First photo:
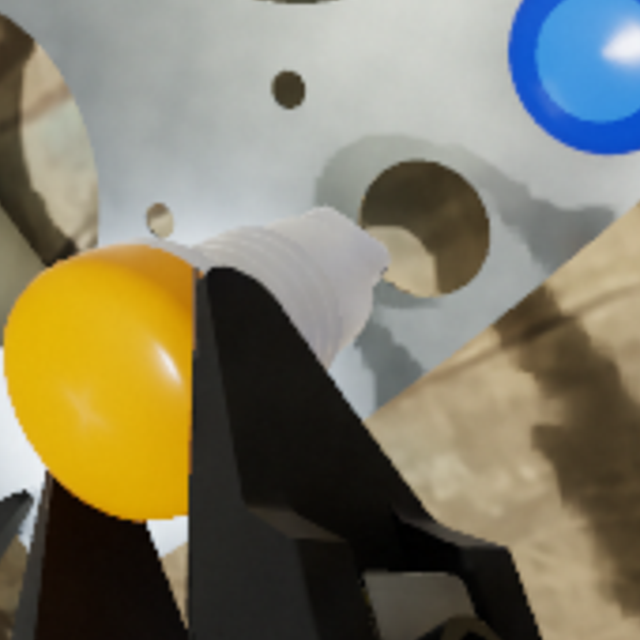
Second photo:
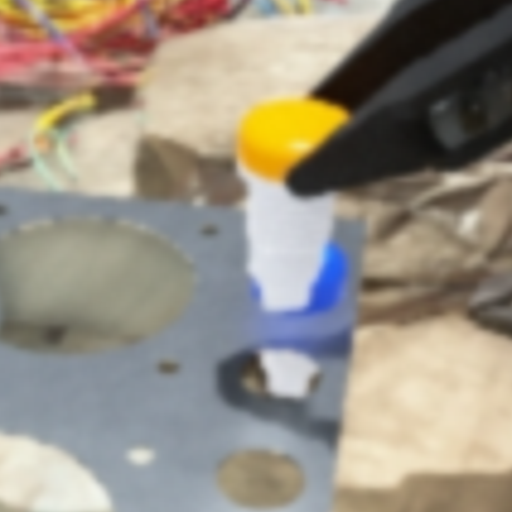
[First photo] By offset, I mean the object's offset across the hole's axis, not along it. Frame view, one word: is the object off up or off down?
up

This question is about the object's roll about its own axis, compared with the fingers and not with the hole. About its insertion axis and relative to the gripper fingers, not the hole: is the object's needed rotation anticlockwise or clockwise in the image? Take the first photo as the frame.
clockwise
